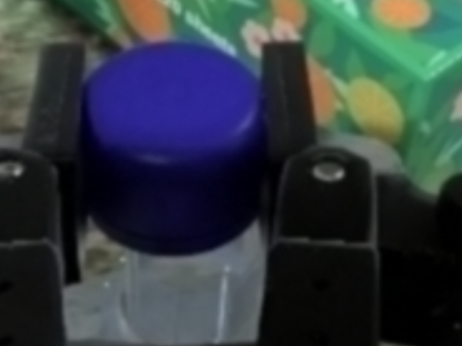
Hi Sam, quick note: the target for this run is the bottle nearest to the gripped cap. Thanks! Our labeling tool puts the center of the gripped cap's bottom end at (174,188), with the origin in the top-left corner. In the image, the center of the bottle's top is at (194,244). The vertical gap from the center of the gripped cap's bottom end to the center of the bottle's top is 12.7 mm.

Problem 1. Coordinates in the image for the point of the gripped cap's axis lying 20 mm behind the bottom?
(171,94)
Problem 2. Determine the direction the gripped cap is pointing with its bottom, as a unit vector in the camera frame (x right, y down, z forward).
[0.01, 0.71, 0.70]
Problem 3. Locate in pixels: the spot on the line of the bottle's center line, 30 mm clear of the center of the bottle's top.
(202,122)
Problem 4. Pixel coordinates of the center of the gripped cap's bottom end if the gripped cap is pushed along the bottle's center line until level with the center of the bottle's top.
(172,236)
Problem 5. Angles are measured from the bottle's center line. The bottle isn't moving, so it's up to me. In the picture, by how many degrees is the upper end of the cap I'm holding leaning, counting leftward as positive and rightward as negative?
3°
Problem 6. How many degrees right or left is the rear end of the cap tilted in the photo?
3° left.
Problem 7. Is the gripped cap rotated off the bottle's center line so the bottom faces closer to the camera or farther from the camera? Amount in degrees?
closer, 5°
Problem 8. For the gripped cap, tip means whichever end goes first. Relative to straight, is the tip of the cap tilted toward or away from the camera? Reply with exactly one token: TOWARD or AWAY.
TOWARD
